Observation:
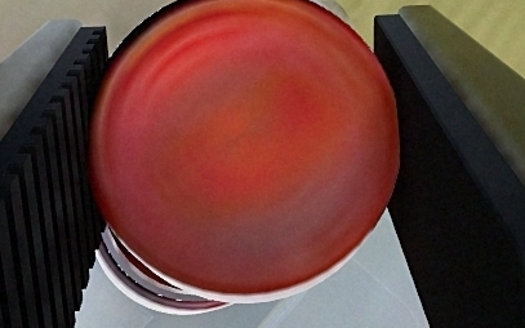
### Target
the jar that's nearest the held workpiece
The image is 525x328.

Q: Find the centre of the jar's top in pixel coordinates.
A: (200, 193)

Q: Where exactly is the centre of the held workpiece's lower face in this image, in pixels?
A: (244, 155)

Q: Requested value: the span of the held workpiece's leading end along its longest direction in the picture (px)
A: 290 px

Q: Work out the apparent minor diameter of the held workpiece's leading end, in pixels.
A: 283 px

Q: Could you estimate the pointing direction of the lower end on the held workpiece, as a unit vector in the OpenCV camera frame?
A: [0.01, 0.23, 0.97]

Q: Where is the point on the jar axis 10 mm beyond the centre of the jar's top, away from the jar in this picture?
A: (207, 182)

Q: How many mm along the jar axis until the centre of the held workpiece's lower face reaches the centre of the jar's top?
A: Unclear when looking along the axis: about 24 to 38 mm. A look from the side would help.

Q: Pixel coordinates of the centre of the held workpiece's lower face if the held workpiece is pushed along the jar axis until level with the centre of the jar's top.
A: (217, 192)

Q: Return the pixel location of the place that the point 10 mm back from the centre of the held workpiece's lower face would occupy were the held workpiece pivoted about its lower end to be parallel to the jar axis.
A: (258, 137)

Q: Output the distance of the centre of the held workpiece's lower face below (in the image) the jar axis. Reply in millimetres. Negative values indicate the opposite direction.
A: 0

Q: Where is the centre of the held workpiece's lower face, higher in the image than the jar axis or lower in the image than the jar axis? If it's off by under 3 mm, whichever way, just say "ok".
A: ok

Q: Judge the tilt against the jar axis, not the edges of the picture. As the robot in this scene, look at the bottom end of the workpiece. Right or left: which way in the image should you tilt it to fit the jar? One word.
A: left

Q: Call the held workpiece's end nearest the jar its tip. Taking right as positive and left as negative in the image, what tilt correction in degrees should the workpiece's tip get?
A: -10°

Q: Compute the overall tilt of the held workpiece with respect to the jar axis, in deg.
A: 10 degrees
